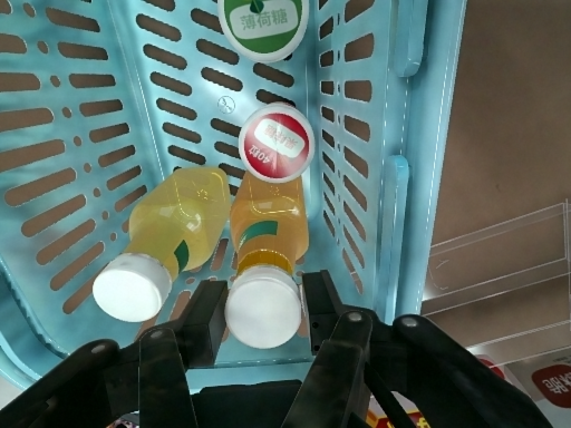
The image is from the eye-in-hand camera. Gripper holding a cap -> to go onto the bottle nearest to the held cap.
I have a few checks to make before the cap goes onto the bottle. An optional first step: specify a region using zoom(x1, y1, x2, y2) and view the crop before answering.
zoom(190, 230, 320, 360)
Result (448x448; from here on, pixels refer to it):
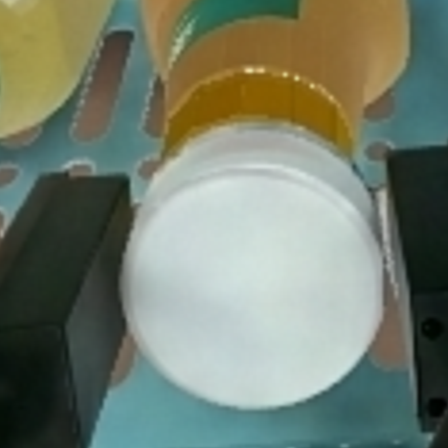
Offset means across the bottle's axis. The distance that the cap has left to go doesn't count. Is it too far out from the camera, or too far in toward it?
Too far out from the camera, 1.7 mm.
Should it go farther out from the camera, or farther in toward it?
Farther in toward the camera, 1.7 mm.
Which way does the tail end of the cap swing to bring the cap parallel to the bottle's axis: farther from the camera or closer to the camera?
Farther
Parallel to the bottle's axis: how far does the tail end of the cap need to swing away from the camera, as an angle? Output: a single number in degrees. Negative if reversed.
15
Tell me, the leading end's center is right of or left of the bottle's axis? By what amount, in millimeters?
Right, 1.6 mm
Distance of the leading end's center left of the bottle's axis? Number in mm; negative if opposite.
-1.6
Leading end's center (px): (259, 237)
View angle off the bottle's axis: 39 deg
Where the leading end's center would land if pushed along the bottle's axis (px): (262, 206)
